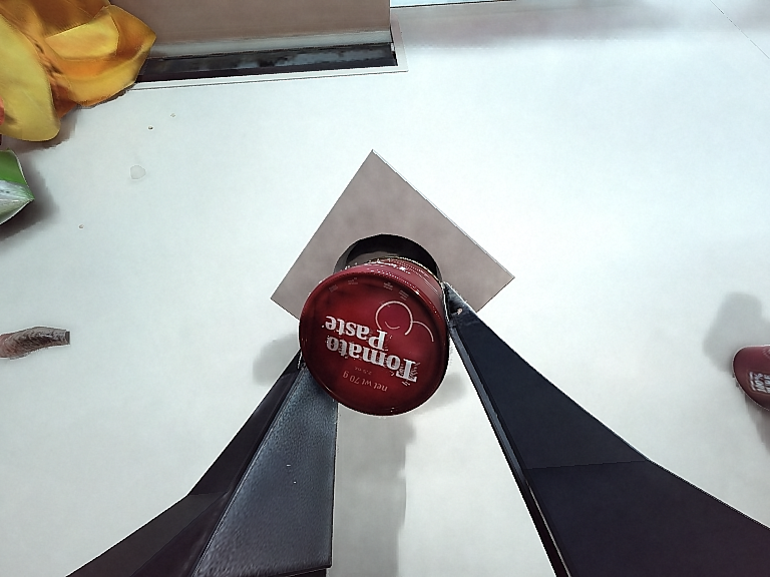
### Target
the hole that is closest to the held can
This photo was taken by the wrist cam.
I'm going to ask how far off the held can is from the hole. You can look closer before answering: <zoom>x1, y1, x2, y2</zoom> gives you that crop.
<zoom>270, 180, 520, 430</zoom>
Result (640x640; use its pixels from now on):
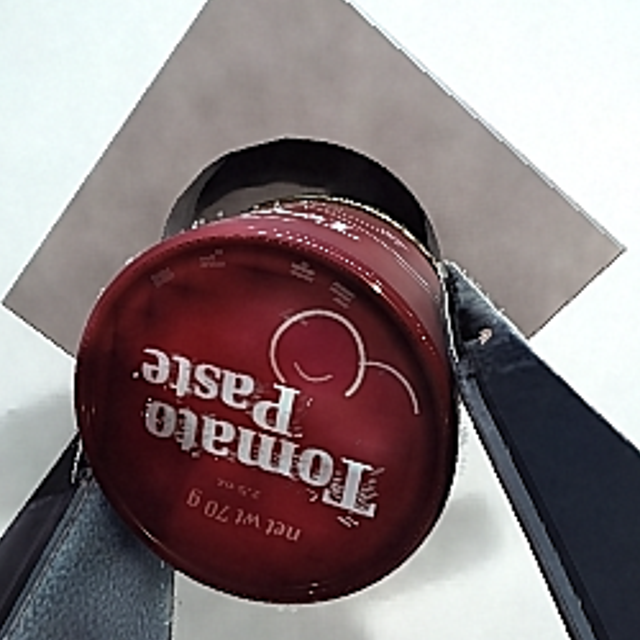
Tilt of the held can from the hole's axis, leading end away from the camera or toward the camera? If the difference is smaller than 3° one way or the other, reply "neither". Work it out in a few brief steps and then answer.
Leading end at x=314, y=339
30 mm back along its center line: x=266, y=402
If it were straight, that would be at x=301, y=424
The difference has a component of 12.0 px toward the camera
At about 6.29 px/mm, that's 12.0 / 6.29 = 1.9 mm
Its rear end leans asin(1.9 / 30) = 4° that way, so its leading end points away from the camera
Answer: Away
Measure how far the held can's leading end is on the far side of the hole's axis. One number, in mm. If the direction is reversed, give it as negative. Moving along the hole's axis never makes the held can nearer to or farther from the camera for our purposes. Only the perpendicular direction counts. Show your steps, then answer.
Leading end at x=314, y=339, hole at x=299, y=284
Gap along the axis ≈ 7.3 mm
Pushed straight in, it lands at x=316, y=324
Its miss has a component of 35.8 px away from the camera
Scale that way ≈ 4.72 px/mm
Offset = 35.8 / 4.72 = 7.6 mm
Answer: 7.6
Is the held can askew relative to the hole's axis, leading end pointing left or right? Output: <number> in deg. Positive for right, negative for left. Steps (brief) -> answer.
Leading end at x=314, y=339
30 mm back along its center line: x=266, y=402
If it were straight, that would be at x=301, y=424
The difference has a component of 38.8 px left
At about 7.13 px/mm, that's 38.8 / 7.13 = 5.4 mm
Its rear end leans asin(5.4 / 30) = 10° that way, so its leading end points right
Answer: 10
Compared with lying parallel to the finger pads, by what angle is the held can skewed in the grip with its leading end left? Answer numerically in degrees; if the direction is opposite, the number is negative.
-1
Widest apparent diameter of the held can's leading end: 289 px
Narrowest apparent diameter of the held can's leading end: 268 px
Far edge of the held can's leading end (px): x=286, y=464
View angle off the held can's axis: 22°
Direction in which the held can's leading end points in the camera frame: [0.26, -0.20, 0.95]
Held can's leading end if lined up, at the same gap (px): x=296, y=296
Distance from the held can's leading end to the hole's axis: 9.1 mm
